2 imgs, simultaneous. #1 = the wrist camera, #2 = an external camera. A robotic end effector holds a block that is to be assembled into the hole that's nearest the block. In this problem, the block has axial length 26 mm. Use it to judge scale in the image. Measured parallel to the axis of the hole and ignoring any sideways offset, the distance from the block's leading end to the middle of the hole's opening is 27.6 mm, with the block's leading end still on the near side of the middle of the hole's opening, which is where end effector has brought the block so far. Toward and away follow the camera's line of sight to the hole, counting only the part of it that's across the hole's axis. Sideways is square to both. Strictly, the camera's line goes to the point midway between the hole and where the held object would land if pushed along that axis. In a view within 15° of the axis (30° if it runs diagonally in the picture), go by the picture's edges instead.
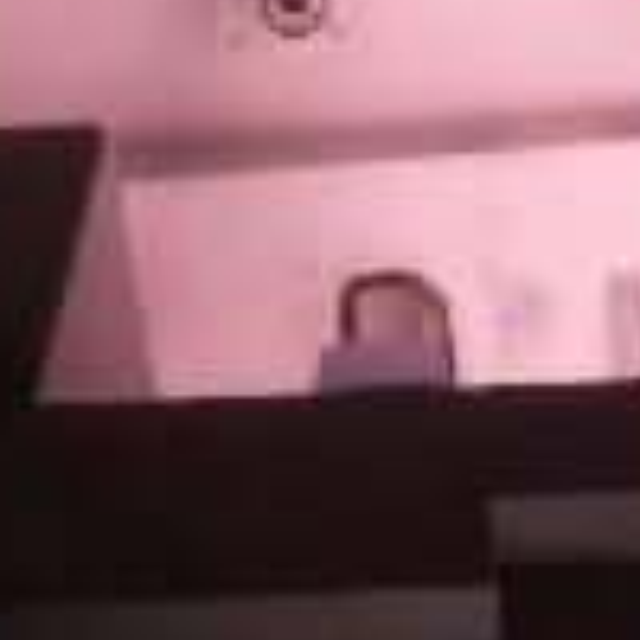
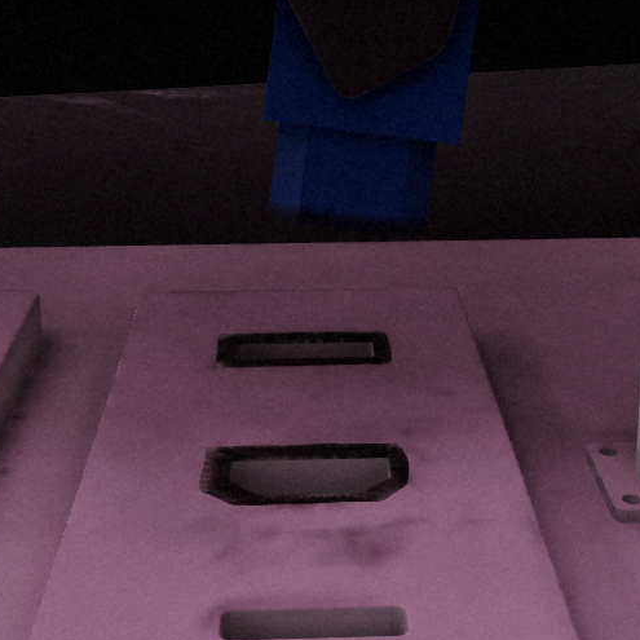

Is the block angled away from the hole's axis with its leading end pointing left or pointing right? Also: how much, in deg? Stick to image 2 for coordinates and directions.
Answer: 8° left

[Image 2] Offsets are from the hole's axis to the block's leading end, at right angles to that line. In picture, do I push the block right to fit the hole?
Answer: No

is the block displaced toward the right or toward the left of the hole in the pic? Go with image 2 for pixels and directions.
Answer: toward the right

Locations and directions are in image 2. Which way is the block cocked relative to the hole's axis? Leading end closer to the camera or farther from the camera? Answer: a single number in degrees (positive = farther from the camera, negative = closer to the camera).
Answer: -7

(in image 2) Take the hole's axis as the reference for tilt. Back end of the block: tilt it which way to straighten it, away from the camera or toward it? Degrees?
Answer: Toward the camera, 7°

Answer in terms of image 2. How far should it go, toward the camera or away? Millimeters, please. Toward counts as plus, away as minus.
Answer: +6.2 mm

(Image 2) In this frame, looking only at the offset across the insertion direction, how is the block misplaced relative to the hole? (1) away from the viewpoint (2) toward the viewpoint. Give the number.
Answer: 1
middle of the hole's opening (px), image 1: [399, 370]
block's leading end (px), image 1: [382, 435]
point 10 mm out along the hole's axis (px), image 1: [413, 404]
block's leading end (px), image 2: [345, 222]
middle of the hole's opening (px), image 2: [310, 473]
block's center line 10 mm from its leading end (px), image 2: [357, 133]
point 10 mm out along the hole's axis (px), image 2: [309, 391]
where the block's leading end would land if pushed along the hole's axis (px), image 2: [347, 447]
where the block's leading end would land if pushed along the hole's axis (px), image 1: [346, 335]
